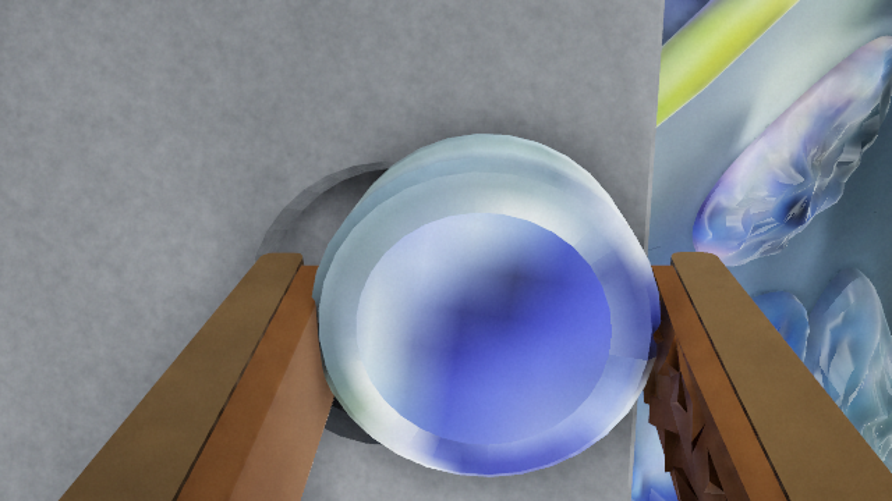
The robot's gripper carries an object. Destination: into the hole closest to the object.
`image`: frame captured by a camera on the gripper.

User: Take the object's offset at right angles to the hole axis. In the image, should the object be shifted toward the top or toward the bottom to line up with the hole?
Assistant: Toward the bottom

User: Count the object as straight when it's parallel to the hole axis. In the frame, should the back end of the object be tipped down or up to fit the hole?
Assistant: up

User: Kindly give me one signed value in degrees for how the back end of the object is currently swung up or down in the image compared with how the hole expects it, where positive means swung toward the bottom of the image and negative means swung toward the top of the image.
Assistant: +17°

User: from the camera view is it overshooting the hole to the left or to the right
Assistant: to the right

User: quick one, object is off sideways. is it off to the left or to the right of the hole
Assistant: to the right

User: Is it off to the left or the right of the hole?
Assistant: right
